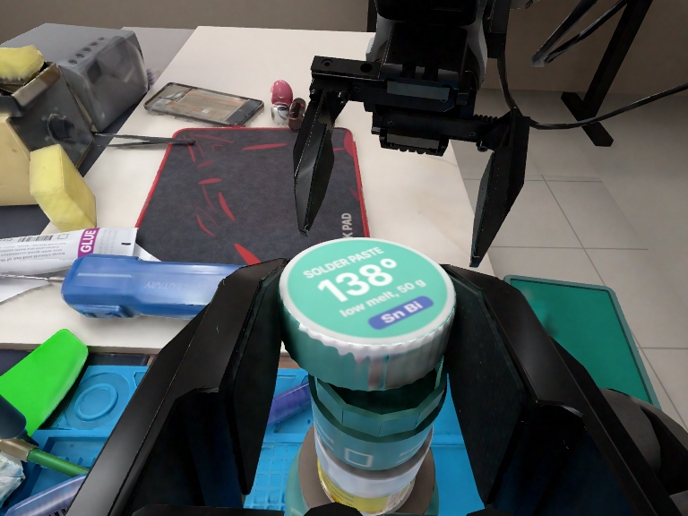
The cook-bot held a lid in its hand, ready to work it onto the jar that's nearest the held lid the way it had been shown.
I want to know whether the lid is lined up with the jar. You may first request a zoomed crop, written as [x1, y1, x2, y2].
[220, 196, 540, 516]
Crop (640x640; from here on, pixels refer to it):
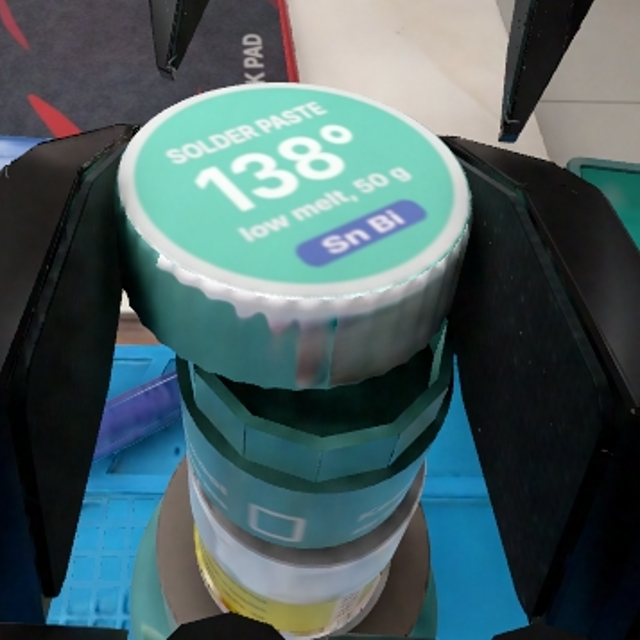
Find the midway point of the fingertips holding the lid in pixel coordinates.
(286, 146)
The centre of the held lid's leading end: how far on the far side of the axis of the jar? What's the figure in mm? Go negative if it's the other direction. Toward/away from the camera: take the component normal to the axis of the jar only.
2.8
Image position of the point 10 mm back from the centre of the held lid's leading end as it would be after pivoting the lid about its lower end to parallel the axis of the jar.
(291, 201)
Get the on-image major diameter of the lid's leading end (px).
336 px
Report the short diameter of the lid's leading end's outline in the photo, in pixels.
234 px
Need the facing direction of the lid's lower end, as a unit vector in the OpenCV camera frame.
[-0.04, 0.83, 0.56]
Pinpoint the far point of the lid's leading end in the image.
(302, 159)
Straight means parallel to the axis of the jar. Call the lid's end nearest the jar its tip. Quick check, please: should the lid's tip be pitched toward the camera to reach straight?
No
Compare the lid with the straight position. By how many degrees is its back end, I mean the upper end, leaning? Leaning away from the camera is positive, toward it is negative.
+12.3°
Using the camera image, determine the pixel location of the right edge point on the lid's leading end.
(454, 277)
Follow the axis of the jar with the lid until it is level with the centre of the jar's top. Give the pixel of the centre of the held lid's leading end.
(283, 287)
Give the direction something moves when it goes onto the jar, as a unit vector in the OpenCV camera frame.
[-0.02, 0.69, 0.72]
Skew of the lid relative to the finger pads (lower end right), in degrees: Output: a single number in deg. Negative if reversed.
-0.6
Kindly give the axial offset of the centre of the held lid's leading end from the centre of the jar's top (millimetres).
6.6 mm
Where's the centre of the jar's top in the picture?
(320, 313)
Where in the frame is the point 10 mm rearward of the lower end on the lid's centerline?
(292, 186)
